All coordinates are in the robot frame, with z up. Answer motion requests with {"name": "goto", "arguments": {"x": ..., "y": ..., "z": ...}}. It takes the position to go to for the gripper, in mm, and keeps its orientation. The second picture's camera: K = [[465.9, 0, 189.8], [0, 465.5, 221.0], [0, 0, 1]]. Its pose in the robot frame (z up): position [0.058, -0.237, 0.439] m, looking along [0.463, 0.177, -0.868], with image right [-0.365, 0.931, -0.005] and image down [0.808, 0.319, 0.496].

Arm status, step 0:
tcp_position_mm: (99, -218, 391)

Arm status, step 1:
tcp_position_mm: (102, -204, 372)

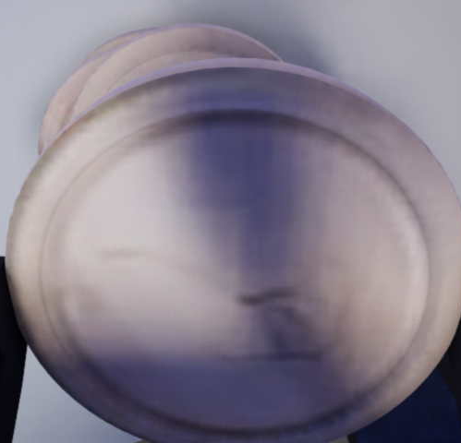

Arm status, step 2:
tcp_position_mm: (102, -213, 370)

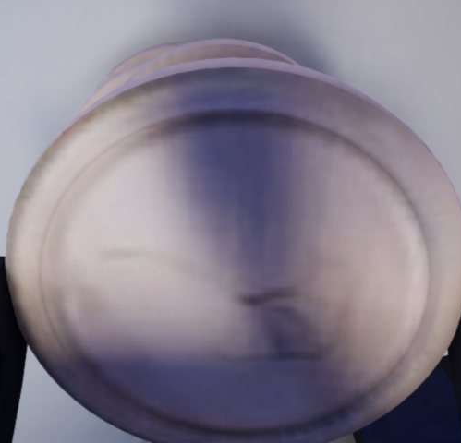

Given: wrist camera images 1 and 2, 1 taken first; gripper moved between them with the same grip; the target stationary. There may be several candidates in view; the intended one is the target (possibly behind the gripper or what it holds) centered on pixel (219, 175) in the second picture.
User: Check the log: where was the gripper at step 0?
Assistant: (99, -218, 391)
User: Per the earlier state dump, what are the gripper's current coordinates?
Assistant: (102, -213, 370)
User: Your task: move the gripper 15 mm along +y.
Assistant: {"name": "goto", "arguments": {"x": 102, "y": -198, "z": 370}}
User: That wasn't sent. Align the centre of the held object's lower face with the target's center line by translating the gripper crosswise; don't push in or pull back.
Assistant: {"name": "goto", "arguments": {"x": 108, "y": -209, "z": 370}}
